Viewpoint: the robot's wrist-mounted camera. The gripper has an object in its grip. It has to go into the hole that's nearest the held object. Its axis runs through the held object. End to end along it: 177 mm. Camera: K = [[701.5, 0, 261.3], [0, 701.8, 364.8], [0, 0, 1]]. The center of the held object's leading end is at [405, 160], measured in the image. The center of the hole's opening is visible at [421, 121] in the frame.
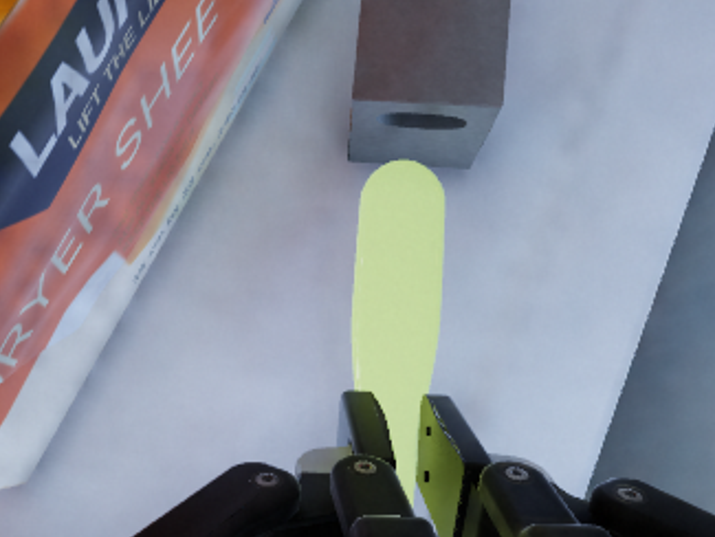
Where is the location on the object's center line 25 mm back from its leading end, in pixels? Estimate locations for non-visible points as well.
[398, 254]

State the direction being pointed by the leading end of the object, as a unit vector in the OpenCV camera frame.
[0.10, -0.99, 0.10]

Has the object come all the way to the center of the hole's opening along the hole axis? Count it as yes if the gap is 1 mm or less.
no

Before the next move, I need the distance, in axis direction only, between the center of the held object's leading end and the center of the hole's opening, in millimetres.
10.0

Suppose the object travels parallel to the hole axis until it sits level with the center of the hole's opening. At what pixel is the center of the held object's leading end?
[408, 124]

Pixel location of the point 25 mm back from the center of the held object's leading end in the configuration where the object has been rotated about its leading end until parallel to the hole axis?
[397, 254]

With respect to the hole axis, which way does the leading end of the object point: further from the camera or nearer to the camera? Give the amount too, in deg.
0 degrees

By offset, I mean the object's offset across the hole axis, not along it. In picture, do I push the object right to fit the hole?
Yes

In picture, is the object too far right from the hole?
No
